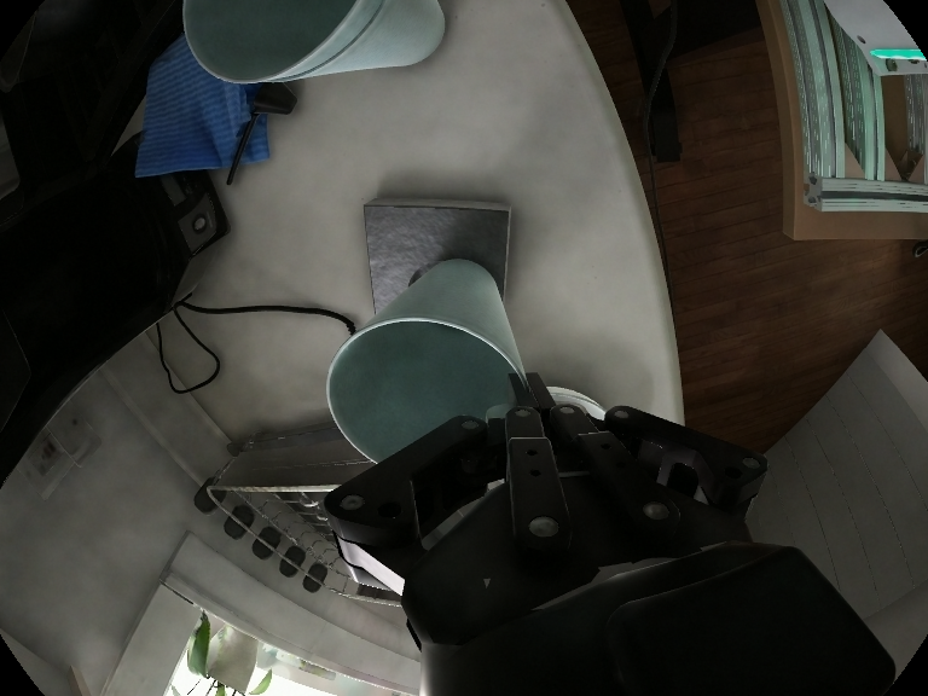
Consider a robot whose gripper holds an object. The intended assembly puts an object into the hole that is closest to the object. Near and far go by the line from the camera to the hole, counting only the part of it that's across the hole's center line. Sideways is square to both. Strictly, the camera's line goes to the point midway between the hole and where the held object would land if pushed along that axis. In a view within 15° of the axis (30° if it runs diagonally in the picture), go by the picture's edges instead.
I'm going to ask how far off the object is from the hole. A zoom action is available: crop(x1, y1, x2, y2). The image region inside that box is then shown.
crop(250, 190, 590, 530)
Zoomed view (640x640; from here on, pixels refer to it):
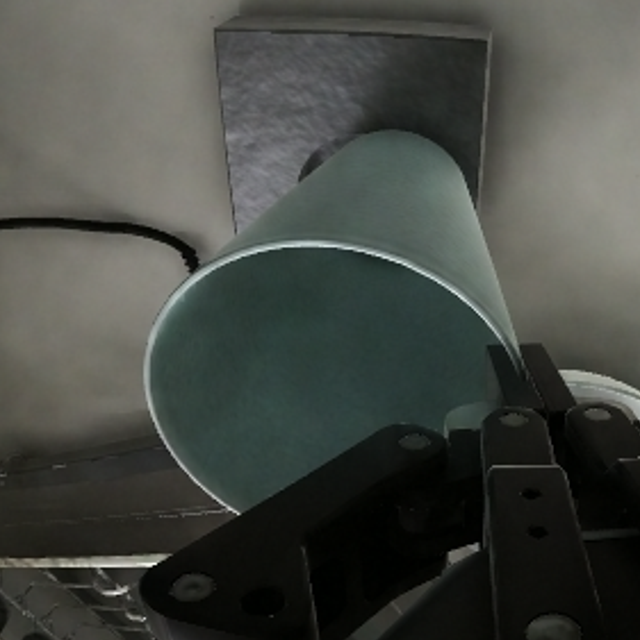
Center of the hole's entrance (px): (369, 204)
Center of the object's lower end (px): (394, 199)
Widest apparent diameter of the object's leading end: 146 px
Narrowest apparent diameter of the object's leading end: 133 px
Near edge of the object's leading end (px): (424, 136)
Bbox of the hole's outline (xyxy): [296, 133, 445, 268]
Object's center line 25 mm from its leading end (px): (386, 226)
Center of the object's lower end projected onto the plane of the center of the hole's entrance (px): (396, 193)
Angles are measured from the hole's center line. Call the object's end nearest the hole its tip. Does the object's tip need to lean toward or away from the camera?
It needs to lean toward the camera.
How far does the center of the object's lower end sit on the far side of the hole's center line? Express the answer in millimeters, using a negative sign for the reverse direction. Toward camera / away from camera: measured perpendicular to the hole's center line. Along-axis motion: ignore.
-9.8
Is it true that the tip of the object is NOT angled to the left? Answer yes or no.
no
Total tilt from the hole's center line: 8°
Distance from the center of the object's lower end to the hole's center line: 12.5 mm
